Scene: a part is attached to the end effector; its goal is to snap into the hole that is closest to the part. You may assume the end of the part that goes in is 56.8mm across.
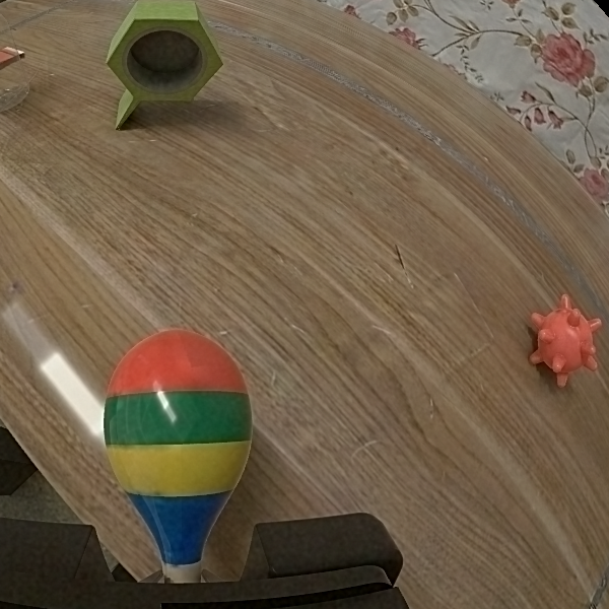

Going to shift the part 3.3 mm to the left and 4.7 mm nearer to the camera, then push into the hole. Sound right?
No. That move goes the wrong way. Tilt the part's tail end 7° nearer to the camera, pivoting on its leading end. Shift the part 3.3 mm to the left and 4.7 mm further from the camera. Then push it straight in.
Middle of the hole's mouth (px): (164, 62)
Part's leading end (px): (175, 330)
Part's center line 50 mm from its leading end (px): (178, 457)
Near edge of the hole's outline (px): (164, 30)
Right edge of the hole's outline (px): (202, 62)
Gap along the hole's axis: 228.0 mm
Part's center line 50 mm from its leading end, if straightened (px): (178, 457)
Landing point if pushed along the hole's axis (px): (169, 56)
